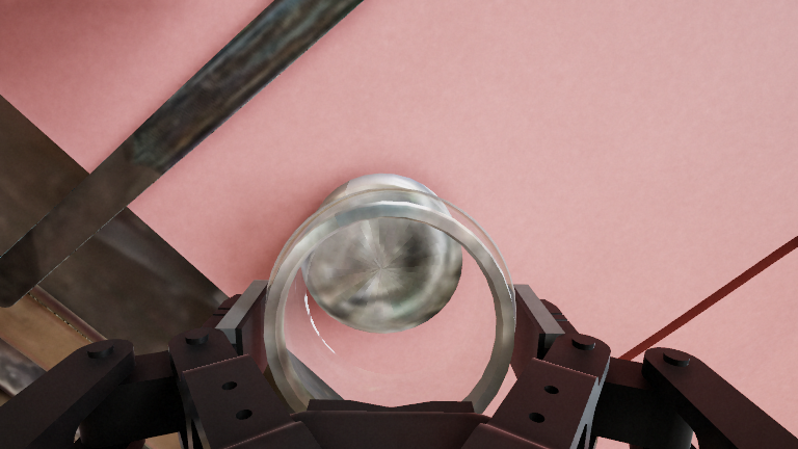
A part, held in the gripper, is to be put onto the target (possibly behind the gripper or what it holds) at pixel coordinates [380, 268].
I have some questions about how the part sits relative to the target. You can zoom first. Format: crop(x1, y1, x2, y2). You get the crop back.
crop(180, 69, 560, 449)
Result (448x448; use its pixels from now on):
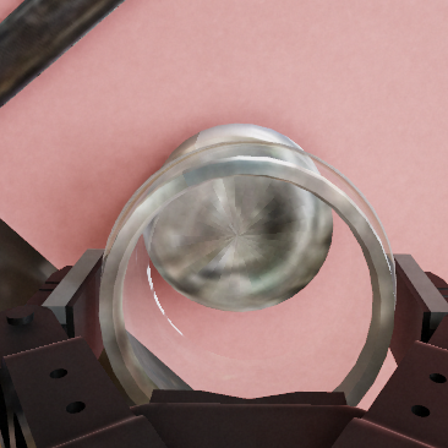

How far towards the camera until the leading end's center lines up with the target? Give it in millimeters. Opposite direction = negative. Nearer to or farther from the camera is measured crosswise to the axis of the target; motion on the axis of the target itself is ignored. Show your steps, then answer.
Leading end at [250, 260], target at [236, 234]
Gap along the axis ≈ 11.9 mm
Pushed straight on, it lands at [251, 244]
Its miss has a component of 8.9 px further from the camera
Scale that way ≈ 2.55 px/mm
Offset = 8.9 / 2.55 = 3.5 mm
Final answer: +3.5

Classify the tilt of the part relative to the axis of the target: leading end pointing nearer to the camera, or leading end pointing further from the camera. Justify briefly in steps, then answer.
If it were straight, the part would be seen about 27° from end-on
It's seen about 10° from end-on
Its rear end leans 27 - 10 = 17° nearer to the camera, so its leading end points further from the camera
Final answer: further

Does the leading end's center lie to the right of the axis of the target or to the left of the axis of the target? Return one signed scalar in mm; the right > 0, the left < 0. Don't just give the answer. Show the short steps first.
Leading end at [250, 260], target at [236, 234]
Gap along the axis ≈ 11.9 mm
Pushed straight on, it lands at [251, 244]
Its miss has a component of 15.4 px to the right
Scale that way ≈ 2.8 px/mm
Offset = 15.4 / 2.8 = 5.5 mm
Final answer: +5.5

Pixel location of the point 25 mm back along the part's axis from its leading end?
[249, 274]

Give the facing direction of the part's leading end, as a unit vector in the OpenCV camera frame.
[0.00, -0.02, 1.00]

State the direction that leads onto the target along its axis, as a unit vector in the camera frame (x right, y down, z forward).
[0.00, -0.33, 0.95]

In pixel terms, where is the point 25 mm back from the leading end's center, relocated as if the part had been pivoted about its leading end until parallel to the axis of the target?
[249, 299]

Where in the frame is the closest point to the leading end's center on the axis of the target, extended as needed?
[234, 249]

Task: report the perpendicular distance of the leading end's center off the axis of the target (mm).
6.5 mm
